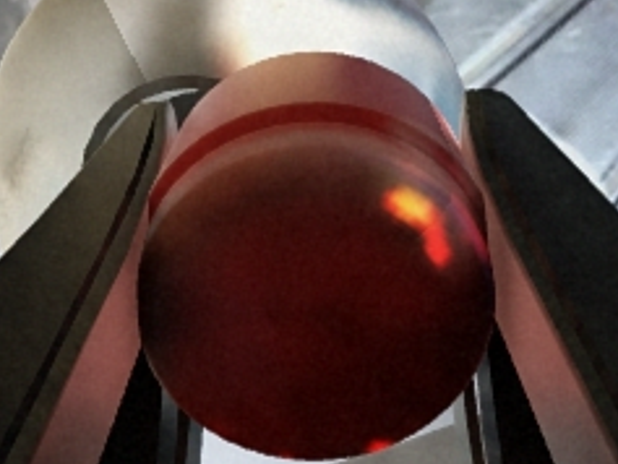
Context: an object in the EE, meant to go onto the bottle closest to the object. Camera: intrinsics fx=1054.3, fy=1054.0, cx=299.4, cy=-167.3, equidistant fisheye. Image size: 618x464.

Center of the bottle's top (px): [188, 183]
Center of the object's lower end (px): [315, 190]
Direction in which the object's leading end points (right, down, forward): [0.01, 0.02, 1.00]
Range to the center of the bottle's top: 10.9 cm
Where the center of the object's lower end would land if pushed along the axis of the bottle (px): [315, 185]
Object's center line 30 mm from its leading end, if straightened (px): [312, 225]
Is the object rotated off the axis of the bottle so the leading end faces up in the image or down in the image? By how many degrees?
Up, 13.8°
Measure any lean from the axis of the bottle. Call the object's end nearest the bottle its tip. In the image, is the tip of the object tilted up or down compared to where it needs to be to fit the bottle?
up
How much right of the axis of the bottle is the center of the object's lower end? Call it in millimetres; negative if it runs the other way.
13
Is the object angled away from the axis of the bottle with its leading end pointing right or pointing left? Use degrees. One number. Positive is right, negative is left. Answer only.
-0.5
